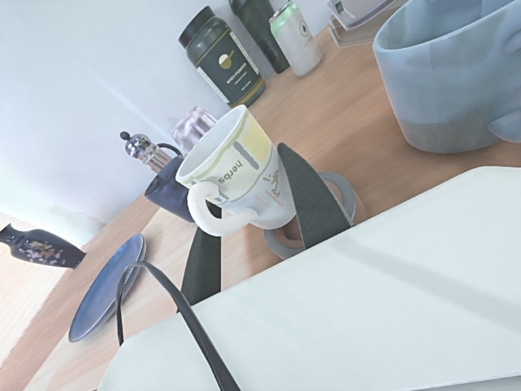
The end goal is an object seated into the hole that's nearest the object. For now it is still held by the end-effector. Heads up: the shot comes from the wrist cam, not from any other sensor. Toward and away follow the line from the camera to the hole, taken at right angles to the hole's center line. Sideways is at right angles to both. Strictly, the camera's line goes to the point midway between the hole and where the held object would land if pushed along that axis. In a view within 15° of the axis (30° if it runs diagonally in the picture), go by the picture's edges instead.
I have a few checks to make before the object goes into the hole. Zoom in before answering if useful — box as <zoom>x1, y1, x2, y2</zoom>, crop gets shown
<zoom>150, 100, 350, 300</zoom>
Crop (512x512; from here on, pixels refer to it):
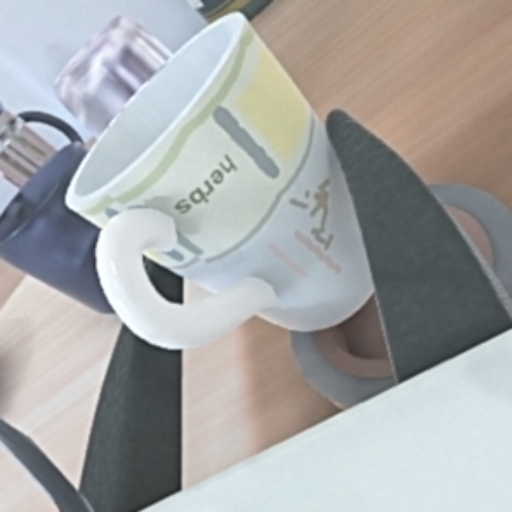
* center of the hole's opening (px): [391, 283]
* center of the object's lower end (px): [333, 275]
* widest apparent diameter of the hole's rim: 168 px
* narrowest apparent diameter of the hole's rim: 121 px
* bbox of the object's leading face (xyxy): [284, 224, 388, 331]
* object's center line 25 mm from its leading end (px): [290, 236]
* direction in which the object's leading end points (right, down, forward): [0.64, 0.57, 0.51]
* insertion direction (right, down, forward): [0.61, 0.57, 0.55]
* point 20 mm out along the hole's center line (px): [360, 250]
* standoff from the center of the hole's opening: 4 mm
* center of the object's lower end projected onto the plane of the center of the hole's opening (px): [340, 281]

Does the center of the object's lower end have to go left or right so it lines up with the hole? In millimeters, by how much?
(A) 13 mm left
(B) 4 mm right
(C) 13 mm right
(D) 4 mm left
C

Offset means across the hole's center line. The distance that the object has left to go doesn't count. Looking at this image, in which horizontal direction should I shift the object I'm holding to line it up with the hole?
To the right.

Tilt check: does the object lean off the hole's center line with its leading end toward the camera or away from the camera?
toward

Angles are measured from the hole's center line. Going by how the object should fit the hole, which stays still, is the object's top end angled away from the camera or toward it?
The top end is angled 2 degrees away from the camera.

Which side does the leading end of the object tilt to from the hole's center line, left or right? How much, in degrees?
right, 1°

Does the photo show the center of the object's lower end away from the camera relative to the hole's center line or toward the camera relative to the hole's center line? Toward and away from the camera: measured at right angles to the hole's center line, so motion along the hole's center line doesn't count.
away
